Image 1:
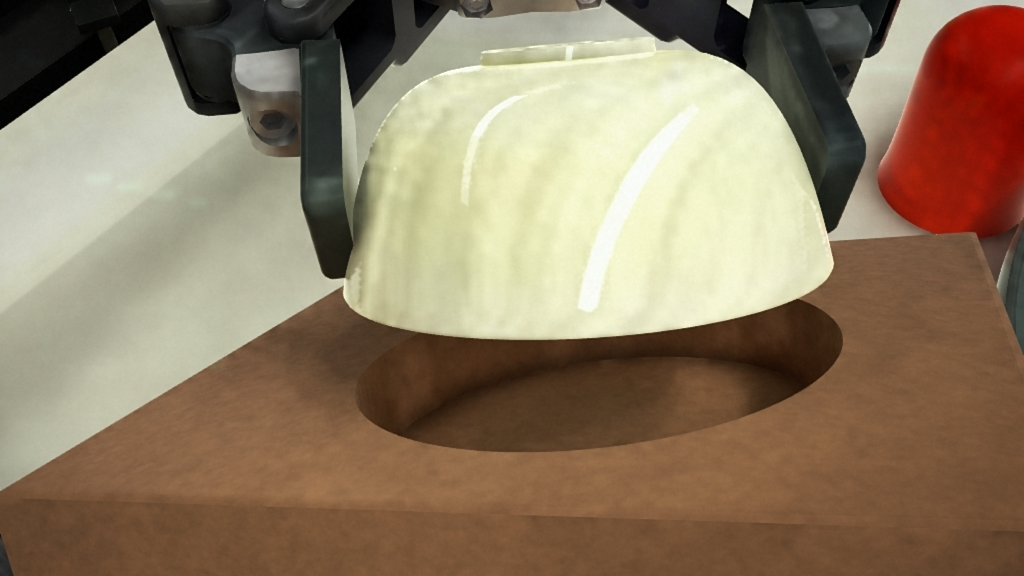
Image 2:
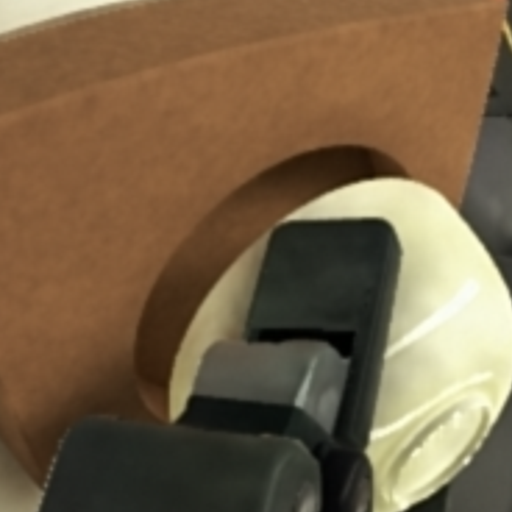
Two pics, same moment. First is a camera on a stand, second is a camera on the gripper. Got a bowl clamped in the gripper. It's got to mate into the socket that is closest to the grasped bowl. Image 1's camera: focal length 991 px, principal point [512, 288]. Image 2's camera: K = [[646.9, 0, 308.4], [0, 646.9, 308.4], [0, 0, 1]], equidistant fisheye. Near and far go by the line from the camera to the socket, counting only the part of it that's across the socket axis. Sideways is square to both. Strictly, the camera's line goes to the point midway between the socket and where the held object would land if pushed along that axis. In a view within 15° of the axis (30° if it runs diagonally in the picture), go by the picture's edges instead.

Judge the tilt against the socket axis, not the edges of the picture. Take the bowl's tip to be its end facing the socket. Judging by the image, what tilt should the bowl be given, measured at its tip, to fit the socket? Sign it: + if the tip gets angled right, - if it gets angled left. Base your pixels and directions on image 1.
3.5°
